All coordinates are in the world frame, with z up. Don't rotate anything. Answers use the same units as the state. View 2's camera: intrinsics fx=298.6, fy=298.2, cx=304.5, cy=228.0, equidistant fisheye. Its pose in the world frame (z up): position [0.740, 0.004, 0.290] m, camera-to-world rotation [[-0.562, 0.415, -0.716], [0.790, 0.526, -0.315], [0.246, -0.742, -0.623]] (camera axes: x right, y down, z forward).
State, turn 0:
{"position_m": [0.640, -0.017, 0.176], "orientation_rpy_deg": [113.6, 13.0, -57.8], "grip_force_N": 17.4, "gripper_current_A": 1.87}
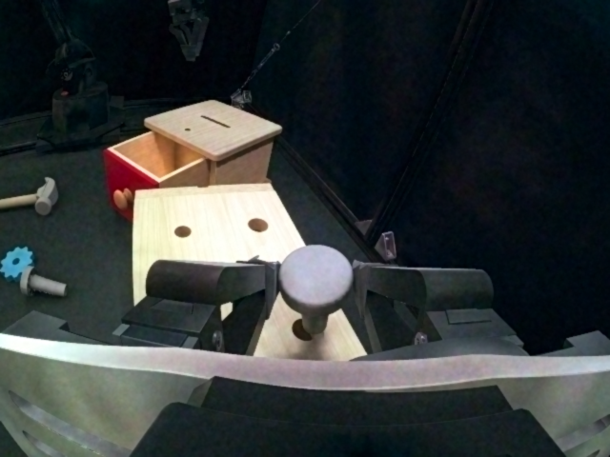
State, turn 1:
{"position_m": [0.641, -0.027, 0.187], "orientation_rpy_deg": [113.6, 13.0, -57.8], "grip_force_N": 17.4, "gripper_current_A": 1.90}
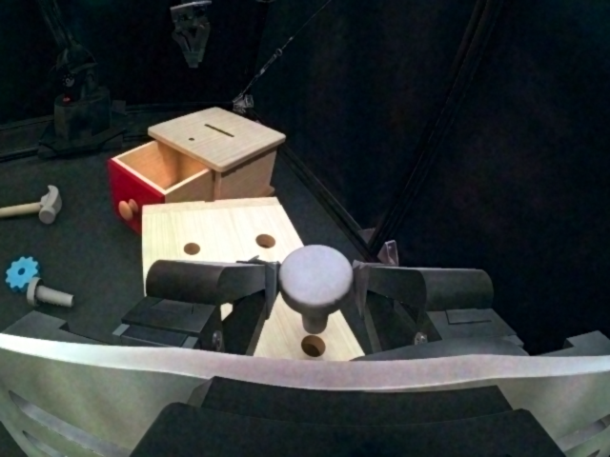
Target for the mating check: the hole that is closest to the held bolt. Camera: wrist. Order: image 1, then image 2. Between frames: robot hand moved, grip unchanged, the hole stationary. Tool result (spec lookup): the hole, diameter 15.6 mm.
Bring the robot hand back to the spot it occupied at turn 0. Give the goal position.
[0.640, -0.017, 0.176]
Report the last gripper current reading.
1.90 A
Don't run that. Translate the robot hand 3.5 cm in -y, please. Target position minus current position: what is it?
[0.000, -0.035, 0.000]
